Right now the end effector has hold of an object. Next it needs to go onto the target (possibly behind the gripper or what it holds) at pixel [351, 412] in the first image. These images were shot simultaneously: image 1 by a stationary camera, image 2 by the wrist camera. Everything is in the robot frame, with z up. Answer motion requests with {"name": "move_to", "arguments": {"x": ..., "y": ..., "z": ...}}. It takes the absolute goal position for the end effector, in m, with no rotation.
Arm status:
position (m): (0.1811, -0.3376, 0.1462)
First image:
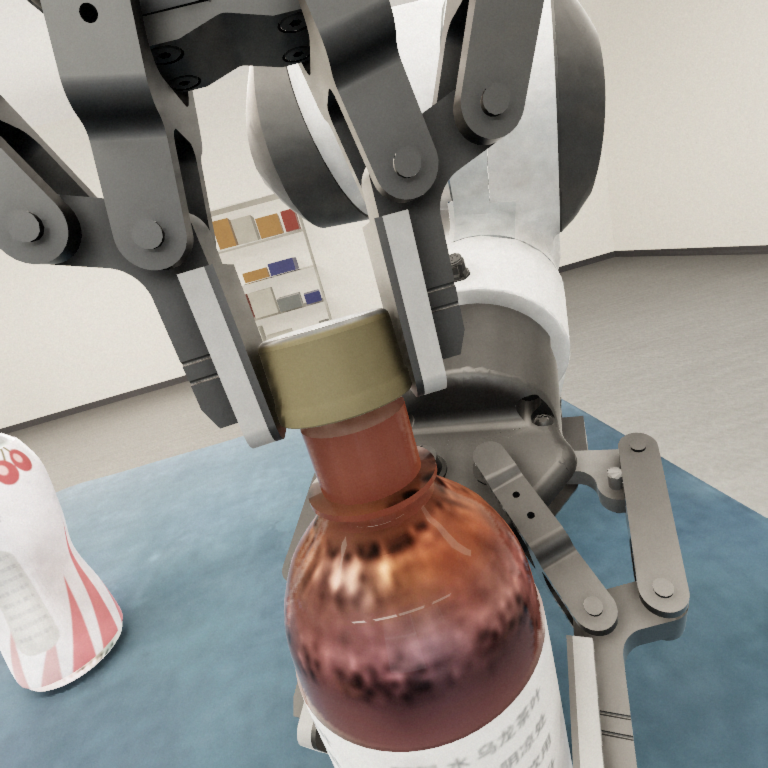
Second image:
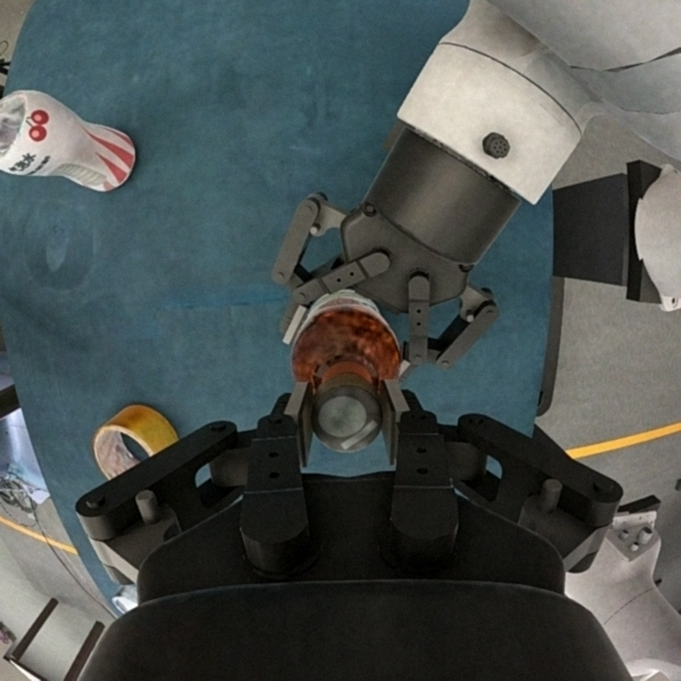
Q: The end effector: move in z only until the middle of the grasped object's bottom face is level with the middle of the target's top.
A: {"name": "move_to", "arguments": {"x": 0.1811, "y": -0.3376, "z": 0.1425}}
